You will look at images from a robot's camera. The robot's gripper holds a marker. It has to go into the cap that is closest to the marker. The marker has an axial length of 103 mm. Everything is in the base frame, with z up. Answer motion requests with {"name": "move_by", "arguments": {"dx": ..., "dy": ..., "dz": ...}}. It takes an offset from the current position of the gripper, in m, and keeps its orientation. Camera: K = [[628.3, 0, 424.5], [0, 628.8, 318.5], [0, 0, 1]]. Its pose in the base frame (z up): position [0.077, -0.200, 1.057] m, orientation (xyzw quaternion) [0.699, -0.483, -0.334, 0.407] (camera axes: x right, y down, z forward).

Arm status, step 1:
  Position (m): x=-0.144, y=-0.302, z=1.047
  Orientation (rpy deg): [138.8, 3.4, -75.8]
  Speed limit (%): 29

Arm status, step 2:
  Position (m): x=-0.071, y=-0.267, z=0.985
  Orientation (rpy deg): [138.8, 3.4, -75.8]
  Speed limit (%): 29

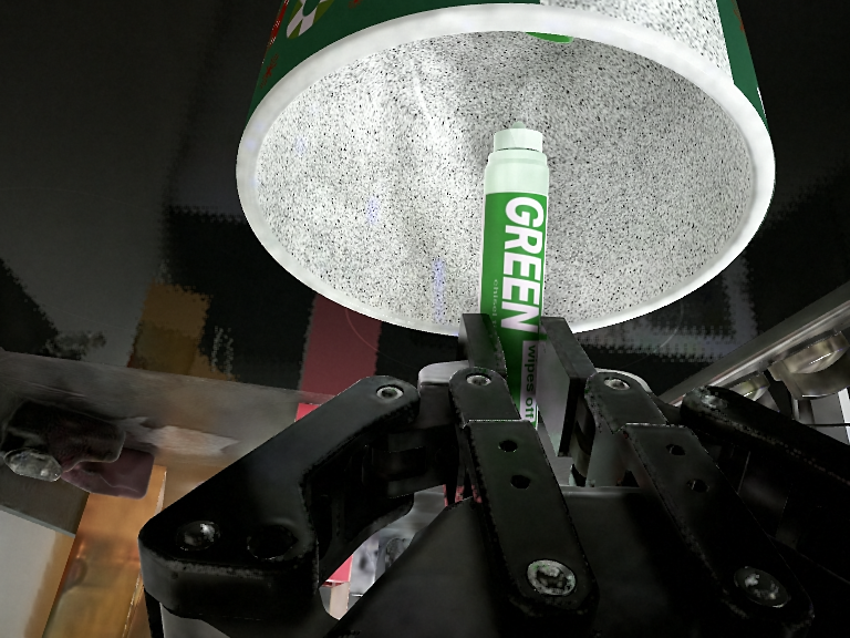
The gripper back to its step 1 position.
{"name": "move_by", "arguments": {"dx": -0.073, "dy": -0.035, "dz": 0.062}}

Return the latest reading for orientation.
[138.8, 3.4, -75.8]
